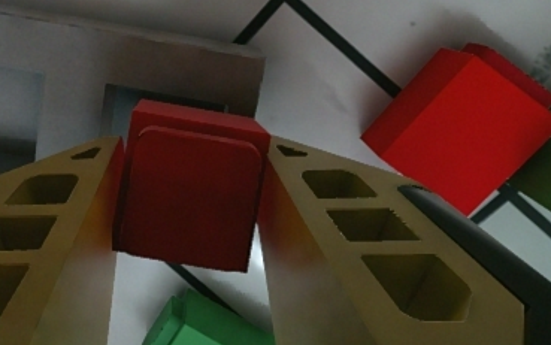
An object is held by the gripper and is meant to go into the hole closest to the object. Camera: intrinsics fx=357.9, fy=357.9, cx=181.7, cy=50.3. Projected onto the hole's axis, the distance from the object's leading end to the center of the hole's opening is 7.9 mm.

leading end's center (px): (187, 164)
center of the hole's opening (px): (157, 152)
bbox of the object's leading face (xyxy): [121, 98, 254, 230]
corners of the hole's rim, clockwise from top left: (105, 82), (229, 105), (207, 220), (91, 195)
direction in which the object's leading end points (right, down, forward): [-0.01, 0.00, 1.00]
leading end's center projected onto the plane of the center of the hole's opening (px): (190, 152)
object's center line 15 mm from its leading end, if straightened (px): (182, 194)
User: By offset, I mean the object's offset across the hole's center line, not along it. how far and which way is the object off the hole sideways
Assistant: 9 mm right
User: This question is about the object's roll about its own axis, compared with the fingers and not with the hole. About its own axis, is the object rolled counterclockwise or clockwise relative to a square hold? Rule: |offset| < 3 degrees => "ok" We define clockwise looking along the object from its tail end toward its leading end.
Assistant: clockwise
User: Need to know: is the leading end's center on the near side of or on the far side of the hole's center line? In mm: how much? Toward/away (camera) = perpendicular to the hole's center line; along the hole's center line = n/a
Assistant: 3 mm to the near side
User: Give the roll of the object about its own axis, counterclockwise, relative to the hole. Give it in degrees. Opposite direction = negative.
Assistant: 0
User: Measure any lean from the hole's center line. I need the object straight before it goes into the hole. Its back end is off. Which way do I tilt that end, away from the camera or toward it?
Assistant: Away from the camera.
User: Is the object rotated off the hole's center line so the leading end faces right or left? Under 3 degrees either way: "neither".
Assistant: left
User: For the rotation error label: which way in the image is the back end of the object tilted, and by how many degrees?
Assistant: Right, 4°
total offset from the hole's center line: 10 mm
